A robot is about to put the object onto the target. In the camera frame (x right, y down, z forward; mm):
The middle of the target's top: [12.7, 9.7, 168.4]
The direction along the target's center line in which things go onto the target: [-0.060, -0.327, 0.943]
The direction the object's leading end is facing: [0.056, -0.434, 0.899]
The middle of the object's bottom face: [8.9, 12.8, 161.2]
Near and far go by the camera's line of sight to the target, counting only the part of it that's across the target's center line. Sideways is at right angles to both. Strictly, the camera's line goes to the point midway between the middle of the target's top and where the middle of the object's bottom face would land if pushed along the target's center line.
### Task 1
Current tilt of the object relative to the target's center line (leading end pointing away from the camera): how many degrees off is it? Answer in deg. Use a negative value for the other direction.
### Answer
-4

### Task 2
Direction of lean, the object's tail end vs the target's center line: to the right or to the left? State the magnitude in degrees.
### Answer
8° left

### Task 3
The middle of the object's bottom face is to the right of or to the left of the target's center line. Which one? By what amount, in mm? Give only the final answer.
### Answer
4.3 mm left
